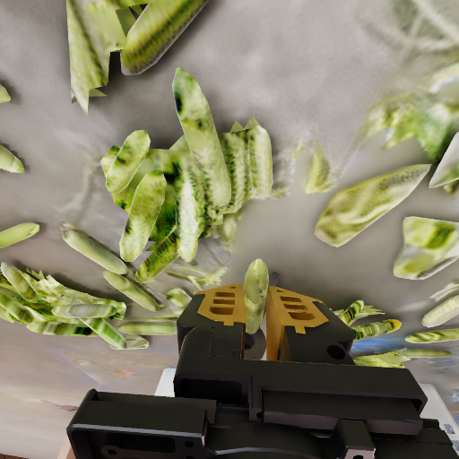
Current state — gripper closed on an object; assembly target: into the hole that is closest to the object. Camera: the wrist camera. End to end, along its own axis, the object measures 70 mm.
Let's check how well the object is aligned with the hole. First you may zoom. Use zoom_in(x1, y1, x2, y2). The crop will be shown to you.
zoom_in(210, 270, 310, 370)
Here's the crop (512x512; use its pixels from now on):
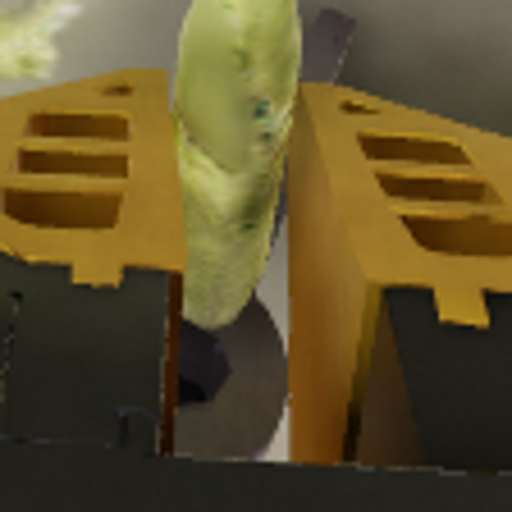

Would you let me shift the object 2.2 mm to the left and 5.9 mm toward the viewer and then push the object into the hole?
No. Swing the object's rear end 5° to the right and 6° toward the viewer, pivoting on its leading end. Then make that move, and slide it straight in.
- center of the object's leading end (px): (204, 322)
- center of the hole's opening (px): (176, 361)
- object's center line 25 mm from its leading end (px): (219, 209)
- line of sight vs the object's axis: 32°
